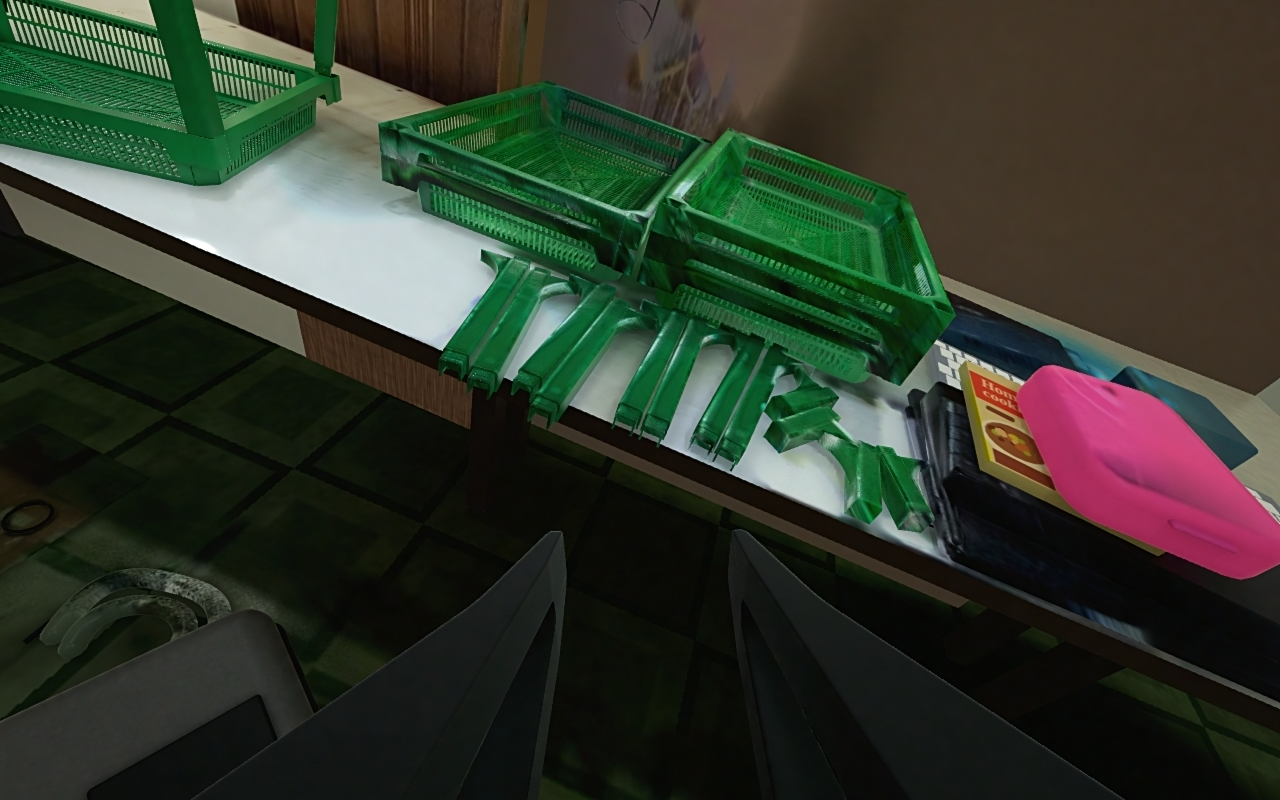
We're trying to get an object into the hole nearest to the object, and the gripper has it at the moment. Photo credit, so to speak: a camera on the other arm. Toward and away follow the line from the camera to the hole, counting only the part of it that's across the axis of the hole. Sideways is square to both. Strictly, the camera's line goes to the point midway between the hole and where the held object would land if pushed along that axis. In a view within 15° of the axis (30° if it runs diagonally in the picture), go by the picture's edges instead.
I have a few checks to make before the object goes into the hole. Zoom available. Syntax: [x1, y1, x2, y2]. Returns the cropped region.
[260, 0, 360, 100]
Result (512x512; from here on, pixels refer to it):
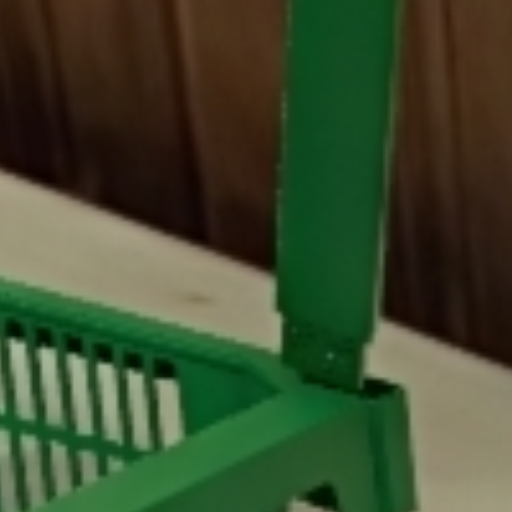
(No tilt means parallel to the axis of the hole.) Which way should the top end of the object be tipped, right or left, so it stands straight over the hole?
It should be tipped left.
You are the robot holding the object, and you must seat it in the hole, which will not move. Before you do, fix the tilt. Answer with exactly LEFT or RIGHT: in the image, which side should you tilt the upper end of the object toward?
LEFT
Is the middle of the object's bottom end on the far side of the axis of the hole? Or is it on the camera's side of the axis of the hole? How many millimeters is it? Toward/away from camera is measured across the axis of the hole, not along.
Can't tell exactly from this view: probably between 10.0 mm to the camera's side and 7.0 mm to the far side. A closer look or another angle would help.
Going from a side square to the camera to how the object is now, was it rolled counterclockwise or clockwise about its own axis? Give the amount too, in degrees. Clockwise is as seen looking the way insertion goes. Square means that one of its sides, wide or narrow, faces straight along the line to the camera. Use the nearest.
Unclear from this view: probably between 24.0° clockwise and 6.0° counterclockwise. I'd look again from closer, or from another side.
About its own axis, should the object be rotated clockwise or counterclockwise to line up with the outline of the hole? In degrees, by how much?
Can't tell exactly from this view: probably between 29.0° clockwise and 1.0° counterclockwise. I'd look again from closer, or from another side.
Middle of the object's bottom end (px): (323, 368)
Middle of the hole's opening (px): (349, 382)
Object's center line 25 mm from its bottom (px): (330, 250)
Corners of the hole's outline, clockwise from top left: (296, 379), (326, 365), (401, 385), (372, 399)
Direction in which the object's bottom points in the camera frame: [-0.43, 0.68, 0.59]
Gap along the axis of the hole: 2.0 mm
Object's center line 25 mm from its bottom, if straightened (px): (307, 241)
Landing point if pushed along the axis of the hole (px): (324, 378)
